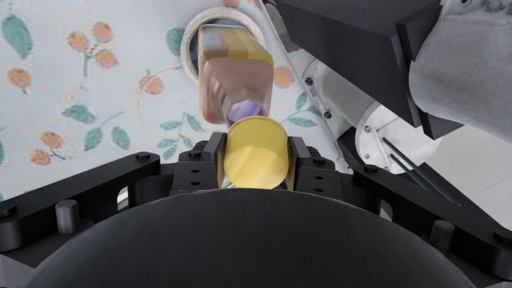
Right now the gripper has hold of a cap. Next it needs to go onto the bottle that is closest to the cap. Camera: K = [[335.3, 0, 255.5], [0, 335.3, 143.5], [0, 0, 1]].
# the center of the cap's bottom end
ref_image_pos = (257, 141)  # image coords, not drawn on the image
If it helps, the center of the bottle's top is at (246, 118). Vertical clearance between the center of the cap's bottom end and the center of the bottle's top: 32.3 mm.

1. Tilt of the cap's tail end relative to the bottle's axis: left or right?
left
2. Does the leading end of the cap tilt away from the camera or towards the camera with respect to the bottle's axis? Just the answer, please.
towards
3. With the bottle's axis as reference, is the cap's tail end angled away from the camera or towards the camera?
away
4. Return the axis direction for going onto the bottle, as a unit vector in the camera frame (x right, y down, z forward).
[-0.15, -0.44, 0.88]
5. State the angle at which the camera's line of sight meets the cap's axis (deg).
36 degrees
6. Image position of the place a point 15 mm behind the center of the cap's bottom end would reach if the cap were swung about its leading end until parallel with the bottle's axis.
(261, 155)
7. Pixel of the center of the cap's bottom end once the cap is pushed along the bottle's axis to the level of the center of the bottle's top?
(249, 118)
